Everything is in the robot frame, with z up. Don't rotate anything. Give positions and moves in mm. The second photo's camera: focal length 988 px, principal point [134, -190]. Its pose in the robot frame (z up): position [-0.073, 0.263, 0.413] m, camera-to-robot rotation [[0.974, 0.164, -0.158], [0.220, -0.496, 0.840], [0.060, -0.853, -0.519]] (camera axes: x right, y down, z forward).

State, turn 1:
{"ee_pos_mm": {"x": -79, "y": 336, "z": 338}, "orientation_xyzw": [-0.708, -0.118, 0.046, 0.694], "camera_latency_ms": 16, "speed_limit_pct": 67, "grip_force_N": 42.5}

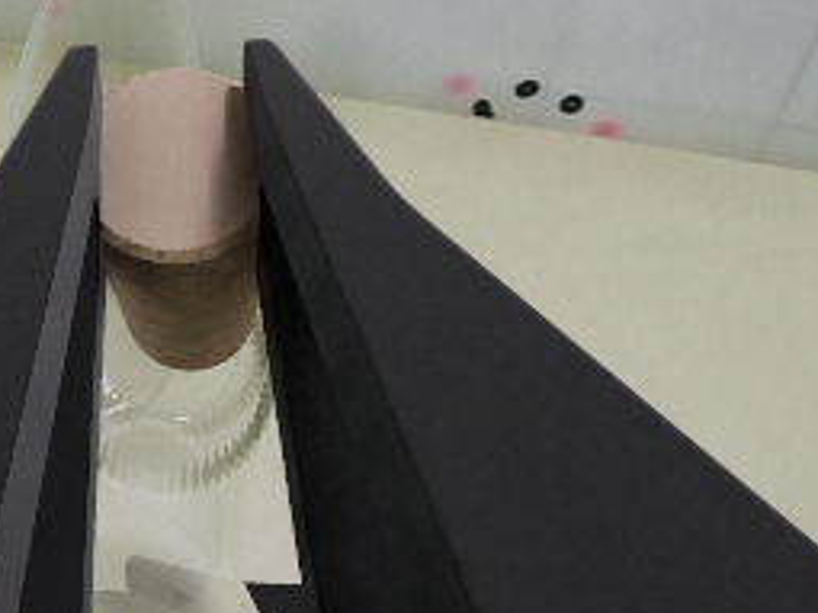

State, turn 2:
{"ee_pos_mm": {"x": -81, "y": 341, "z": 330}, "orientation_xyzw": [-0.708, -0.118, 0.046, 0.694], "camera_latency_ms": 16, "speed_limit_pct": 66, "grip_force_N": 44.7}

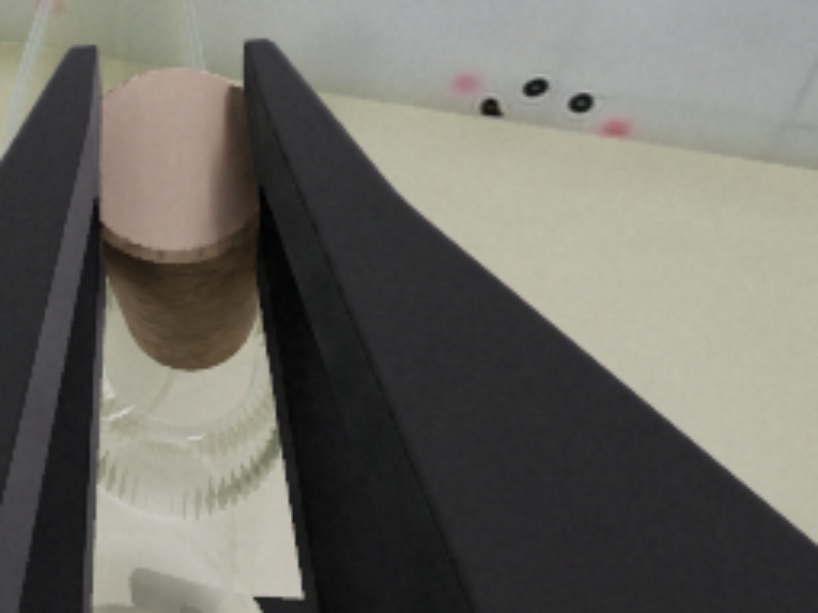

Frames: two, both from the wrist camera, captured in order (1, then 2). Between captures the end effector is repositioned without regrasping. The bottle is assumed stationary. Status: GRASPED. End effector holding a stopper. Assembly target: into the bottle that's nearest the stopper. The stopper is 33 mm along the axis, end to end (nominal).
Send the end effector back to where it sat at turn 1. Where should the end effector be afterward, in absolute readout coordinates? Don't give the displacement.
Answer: {"x": -79, "y": 336, "z": 338}
